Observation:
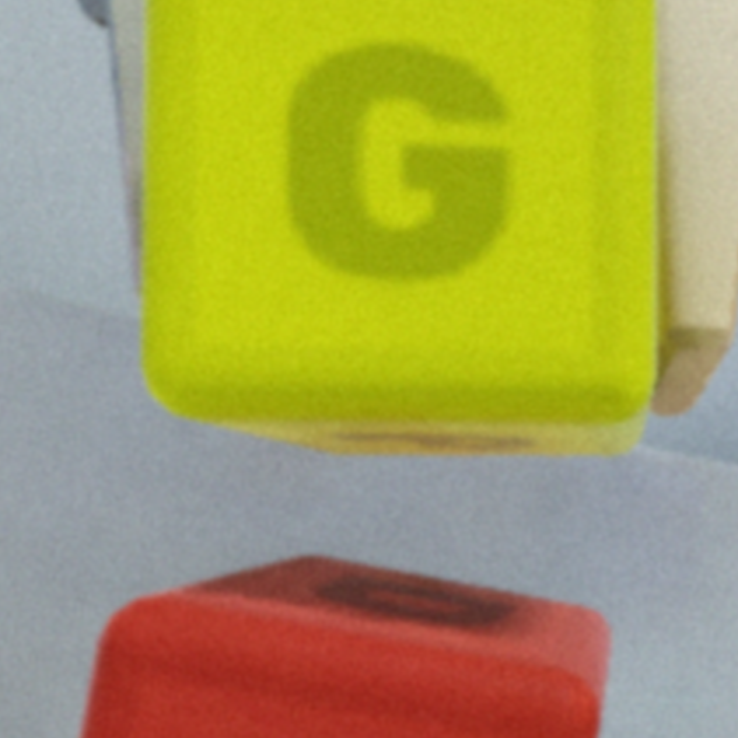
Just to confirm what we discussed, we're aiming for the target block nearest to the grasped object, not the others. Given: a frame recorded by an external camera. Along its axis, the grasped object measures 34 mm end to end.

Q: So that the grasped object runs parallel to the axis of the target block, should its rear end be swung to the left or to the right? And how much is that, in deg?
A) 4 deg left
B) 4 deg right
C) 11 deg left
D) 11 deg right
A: D

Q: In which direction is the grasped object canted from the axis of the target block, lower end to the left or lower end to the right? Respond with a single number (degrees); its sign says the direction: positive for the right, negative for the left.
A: 11
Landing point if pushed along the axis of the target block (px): (417, 601)

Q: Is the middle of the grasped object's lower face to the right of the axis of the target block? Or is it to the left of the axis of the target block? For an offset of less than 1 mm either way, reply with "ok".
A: ok

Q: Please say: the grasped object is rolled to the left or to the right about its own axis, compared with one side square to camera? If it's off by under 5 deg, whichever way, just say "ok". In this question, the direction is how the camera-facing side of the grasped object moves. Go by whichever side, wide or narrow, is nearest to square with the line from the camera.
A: Left

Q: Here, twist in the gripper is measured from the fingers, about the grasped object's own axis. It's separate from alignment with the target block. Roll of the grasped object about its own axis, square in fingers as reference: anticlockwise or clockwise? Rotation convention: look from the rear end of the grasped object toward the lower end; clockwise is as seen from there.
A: Clockwise
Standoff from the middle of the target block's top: 13.9 mm

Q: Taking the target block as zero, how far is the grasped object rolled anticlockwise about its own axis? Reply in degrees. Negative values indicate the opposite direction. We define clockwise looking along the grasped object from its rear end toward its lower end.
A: 1

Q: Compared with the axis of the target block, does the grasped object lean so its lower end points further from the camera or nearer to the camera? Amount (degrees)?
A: Nearer, 6 deg

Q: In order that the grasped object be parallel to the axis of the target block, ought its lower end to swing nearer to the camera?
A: No
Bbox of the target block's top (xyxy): [109, 547, 609, 682]
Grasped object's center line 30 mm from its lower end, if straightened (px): (517, 95)
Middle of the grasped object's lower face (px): (448, 443)

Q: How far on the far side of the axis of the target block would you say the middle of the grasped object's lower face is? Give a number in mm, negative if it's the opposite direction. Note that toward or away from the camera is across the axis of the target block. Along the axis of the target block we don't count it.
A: 0.1

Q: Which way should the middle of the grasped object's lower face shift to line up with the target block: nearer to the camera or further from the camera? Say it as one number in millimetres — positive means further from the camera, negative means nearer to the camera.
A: -0.1
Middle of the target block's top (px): (419, 601)
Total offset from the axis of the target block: 0.2 mm
